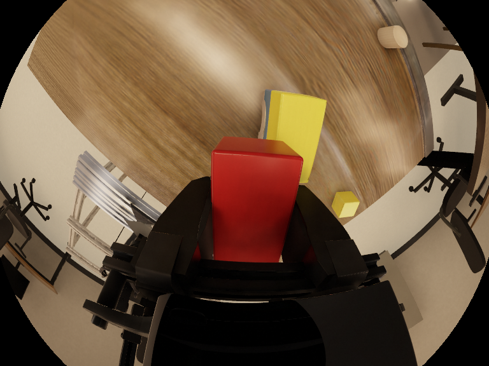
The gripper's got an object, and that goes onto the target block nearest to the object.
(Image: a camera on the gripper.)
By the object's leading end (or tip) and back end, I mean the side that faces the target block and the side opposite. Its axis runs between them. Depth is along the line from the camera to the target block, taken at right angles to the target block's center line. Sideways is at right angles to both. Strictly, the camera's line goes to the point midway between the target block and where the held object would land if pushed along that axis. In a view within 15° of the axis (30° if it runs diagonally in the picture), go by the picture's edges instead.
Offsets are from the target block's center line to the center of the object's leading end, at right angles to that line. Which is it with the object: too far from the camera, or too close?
Too far from the camera, 4 mm.
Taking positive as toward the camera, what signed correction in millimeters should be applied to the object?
+4 mm
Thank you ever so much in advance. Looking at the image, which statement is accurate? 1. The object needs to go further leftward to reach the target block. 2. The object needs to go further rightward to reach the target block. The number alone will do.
2
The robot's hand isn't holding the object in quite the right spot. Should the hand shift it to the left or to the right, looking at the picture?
It should shift it to the right.
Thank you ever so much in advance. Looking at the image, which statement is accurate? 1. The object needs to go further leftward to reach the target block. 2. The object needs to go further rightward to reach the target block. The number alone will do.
2
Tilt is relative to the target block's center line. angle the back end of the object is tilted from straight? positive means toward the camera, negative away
+9°
